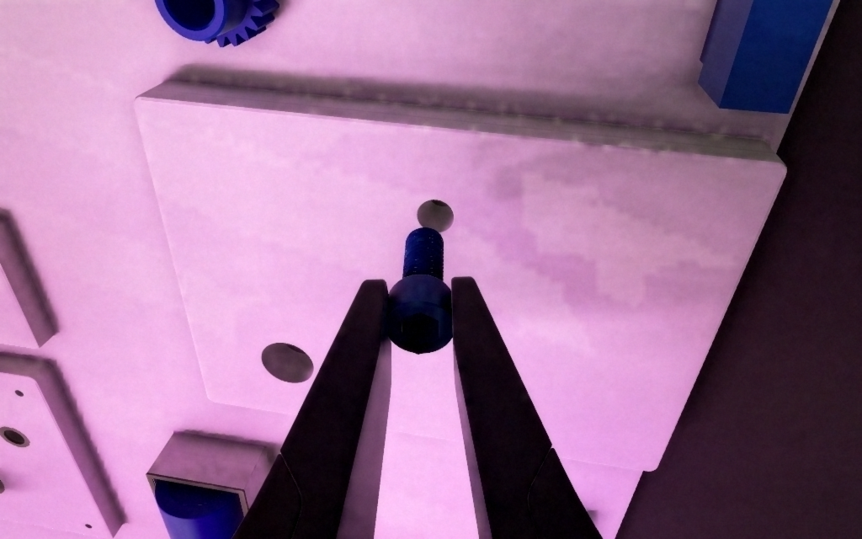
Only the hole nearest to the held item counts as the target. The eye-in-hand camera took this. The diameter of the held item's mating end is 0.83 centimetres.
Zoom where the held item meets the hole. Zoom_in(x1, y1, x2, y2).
zoom_in(290, 160, 510, 380)
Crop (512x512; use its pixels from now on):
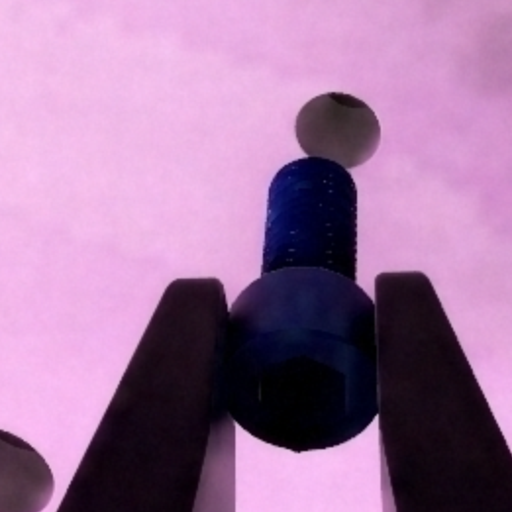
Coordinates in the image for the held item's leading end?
[312, 190]
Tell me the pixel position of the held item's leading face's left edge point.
[269, 180]
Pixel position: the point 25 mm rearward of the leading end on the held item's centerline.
[300, 363]
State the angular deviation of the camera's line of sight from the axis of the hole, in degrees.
30°
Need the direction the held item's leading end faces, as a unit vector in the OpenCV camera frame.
[0.03, -0.58, 0.81]
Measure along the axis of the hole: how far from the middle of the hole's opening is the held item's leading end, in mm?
16.9 mm
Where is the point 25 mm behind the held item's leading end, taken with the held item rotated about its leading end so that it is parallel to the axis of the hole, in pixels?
[260, 354]
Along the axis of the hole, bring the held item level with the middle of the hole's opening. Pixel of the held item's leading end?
[339, 107]
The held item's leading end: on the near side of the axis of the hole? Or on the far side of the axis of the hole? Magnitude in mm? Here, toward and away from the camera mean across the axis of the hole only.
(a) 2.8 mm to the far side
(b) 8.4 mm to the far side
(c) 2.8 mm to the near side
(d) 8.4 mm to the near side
c
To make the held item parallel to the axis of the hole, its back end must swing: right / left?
Left
